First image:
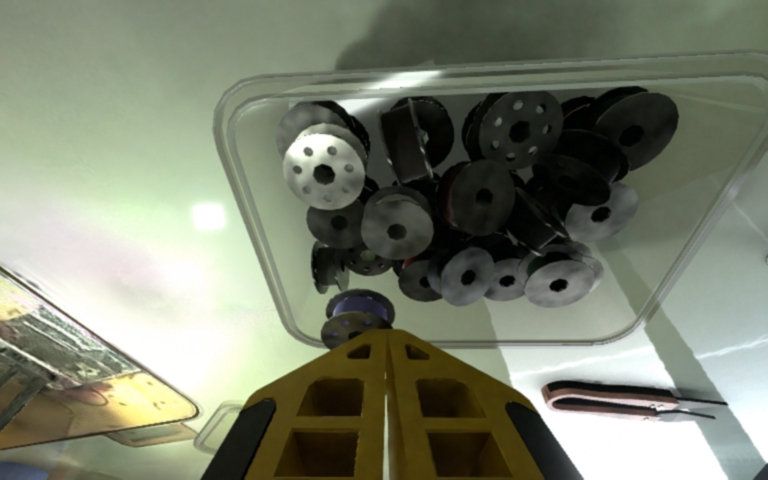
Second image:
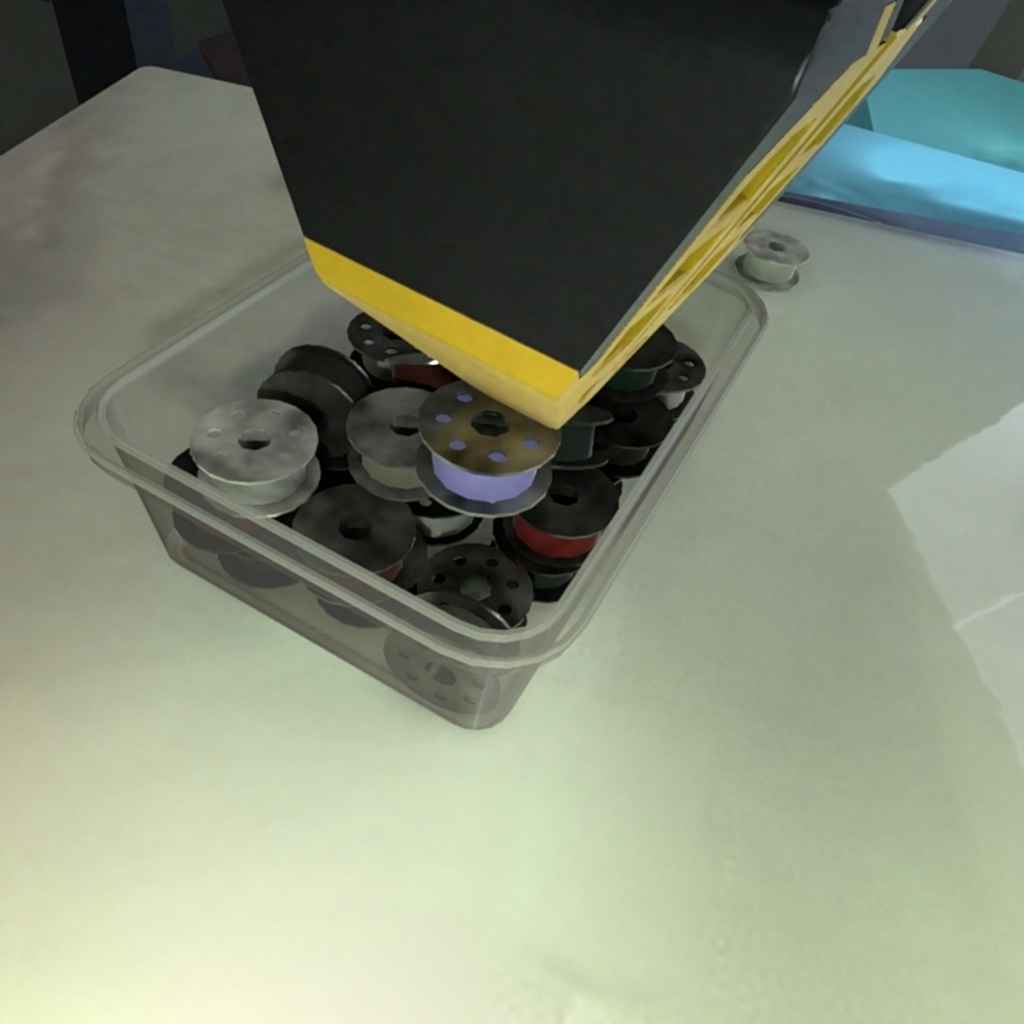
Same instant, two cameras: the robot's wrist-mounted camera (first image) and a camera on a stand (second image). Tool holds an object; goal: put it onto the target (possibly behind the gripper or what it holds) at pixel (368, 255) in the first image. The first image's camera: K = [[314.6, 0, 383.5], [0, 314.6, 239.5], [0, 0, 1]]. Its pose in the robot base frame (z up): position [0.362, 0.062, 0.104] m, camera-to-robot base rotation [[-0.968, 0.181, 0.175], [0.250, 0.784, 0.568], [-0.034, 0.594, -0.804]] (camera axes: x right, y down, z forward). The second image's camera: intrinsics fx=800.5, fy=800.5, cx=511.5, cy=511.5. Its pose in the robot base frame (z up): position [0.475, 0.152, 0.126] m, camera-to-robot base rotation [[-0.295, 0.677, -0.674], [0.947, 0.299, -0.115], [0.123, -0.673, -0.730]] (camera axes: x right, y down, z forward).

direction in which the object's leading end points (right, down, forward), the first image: [0.02, -0.59, 0.80]
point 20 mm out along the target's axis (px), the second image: [487, 512]
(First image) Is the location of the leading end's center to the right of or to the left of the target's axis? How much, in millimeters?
left, 0.2 mm
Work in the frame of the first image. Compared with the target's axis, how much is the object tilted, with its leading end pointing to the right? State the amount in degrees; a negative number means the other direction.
-0.8
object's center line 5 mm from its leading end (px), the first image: [359, 326]
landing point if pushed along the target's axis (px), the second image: [468, 583]
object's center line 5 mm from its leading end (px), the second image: [487, 442]
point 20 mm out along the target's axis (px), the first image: [363, 294]
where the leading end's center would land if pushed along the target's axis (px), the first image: [367, 252]
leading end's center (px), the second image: [484, 467]
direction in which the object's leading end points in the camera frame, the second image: [-0.13, 0.68, 0.72]
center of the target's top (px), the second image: [475, 587]
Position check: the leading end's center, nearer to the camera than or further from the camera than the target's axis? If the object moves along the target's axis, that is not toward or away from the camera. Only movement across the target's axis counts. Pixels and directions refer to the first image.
nearer
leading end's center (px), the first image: [360, 313]
